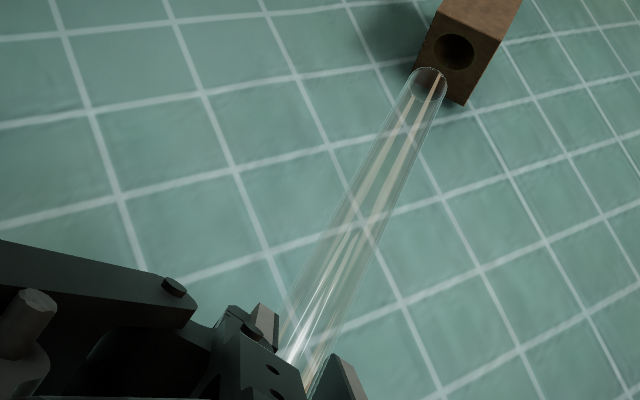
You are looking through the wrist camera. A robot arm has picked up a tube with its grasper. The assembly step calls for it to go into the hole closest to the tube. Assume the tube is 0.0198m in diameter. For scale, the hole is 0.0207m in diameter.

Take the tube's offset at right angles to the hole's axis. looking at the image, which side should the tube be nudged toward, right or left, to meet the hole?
right
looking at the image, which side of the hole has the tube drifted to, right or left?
left
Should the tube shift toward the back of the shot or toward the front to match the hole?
Toward the front
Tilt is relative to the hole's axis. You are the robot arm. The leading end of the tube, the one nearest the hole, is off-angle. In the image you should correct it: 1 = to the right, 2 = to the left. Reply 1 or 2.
1
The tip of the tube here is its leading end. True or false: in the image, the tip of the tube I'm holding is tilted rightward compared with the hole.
False
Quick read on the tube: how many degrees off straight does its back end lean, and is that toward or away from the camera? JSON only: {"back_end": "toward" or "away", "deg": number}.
{"back_end": "toward", "deg": 13.2}
